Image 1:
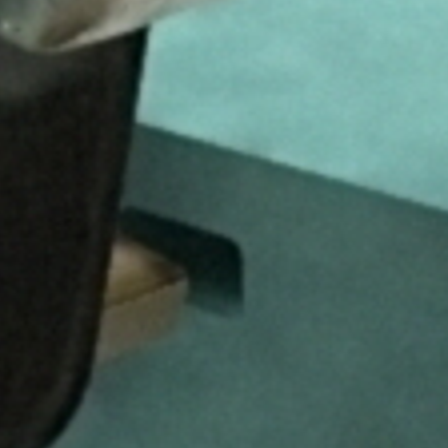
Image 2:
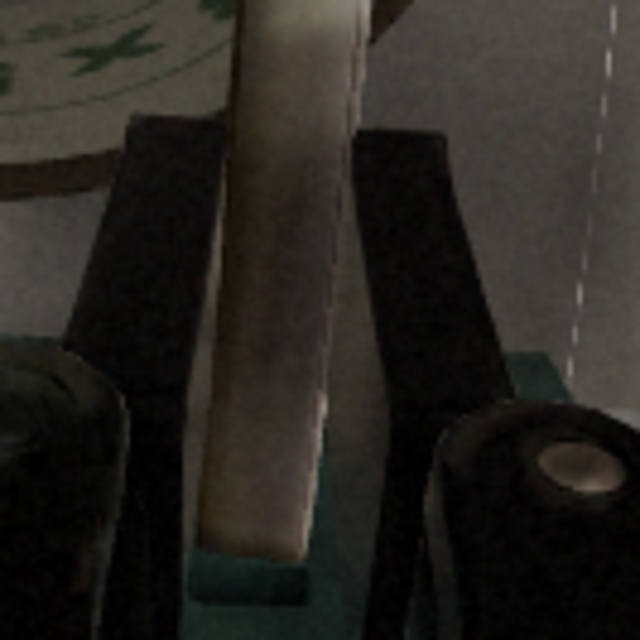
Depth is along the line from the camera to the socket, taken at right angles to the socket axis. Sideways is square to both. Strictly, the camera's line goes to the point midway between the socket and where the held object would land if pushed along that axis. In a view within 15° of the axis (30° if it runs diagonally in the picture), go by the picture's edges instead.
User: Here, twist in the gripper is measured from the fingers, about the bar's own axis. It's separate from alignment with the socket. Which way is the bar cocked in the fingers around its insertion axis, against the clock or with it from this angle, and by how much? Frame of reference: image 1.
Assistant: With the clock, 6°
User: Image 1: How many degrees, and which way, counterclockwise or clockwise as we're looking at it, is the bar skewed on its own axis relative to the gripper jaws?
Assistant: 6 degrees clockwise
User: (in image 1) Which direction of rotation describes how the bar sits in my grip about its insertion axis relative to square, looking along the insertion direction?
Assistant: Clockwise
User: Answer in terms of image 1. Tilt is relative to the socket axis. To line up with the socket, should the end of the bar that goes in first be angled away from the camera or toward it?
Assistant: toward
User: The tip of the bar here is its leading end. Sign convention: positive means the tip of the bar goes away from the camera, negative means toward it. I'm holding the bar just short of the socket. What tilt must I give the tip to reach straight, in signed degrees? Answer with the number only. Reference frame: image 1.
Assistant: -7
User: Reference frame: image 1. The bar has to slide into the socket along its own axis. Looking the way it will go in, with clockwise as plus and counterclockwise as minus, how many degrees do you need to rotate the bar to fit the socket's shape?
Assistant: -11°
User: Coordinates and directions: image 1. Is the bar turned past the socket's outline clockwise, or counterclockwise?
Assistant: clockwise
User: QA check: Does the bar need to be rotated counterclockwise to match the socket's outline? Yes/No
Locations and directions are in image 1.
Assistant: Yes
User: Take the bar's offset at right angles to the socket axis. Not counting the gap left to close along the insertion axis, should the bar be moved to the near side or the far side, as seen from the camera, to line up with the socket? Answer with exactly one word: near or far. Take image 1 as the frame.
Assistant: far
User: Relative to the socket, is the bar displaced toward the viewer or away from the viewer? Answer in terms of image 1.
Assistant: Toward the viewer
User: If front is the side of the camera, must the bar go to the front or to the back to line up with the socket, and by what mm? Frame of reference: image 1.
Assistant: To the back, 1.3 mm.
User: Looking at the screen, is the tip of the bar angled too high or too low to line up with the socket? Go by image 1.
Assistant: Too low
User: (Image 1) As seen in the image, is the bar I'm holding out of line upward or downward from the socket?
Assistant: upward
